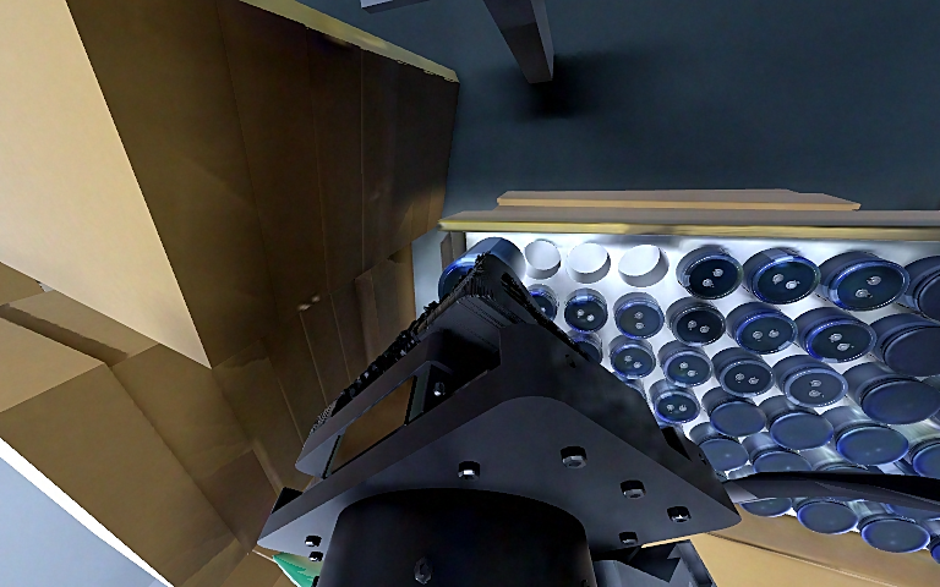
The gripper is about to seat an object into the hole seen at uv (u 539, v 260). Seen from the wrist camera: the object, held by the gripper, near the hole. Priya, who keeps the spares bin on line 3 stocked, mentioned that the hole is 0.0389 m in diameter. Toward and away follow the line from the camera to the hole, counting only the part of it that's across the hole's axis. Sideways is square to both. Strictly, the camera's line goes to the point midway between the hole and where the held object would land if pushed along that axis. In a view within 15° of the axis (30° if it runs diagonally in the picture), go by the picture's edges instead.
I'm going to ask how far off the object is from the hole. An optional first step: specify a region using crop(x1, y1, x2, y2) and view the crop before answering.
crop(460, 120, 640, 300)
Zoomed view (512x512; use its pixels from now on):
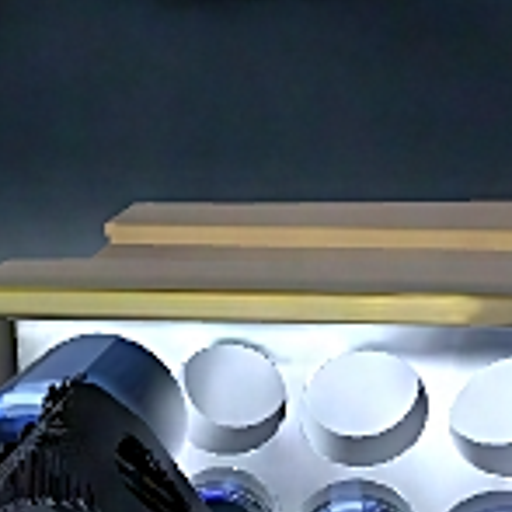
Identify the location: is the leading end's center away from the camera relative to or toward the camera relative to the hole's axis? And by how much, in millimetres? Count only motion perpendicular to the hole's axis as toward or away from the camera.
Toward, 16.3 mm
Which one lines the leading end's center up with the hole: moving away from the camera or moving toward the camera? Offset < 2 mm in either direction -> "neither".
Away
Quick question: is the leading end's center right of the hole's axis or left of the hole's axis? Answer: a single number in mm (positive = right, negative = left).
-27.4
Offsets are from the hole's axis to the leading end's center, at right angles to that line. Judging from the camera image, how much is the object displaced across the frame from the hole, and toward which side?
27.4 mm toward the left
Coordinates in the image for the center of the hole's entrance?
(226, 401)
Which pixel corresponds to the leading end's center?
(101, 417)
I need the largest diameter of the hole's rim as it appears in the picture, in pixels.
118 px
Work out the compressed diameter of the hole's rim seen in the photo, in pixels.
111 px
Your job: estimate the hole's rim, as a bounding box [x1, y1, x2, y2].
[170, 345, 287, 456]
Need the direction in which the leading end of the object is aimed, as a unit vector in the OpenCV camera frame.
[0.30, -0.37, 0.88]
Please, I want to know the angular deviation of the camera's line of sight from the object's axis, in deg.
22°
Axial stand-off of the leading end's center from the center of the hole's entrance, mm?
Hard to tell from this far: roughly 89 to 120 mm. A closer look would help.
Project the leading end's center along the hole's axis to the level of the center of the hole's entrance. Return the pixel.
(177, 322)
